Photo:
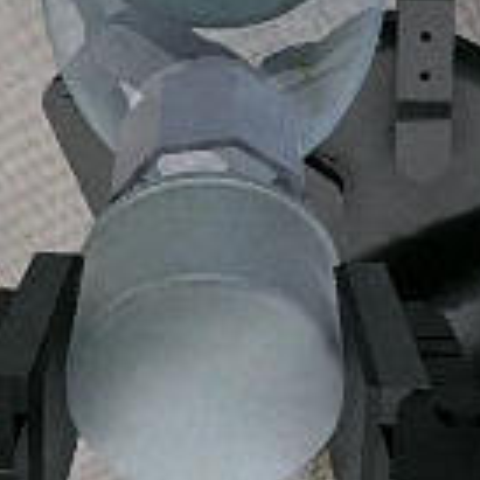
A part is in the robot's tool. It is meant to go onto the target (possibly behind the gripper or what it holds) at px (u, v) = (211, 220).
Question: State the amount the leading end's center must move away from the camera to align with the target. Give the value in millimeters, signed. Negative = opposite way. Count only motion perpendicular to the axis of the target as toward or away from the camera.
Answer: -4.5
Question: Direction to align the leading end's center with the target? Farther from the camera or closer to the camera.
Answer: closer
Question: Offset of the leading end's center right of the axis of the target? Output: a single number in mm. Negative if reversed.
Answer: -0.1
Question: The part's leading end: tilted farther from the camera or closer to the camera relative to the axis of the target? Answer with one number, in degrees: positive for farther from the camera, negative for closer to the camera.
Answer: 6
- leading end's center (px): (209, 282)
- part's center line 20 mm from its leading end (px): (205, 387)
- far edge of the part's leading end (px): (207, 386)
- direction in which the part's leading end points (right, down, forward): [-0.01, -0.44, 0.90]
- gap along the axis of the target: 7.2 mm
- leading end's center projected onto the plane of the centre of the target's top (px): (209, 246)
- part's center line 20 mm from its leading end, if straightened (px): (206, 400)
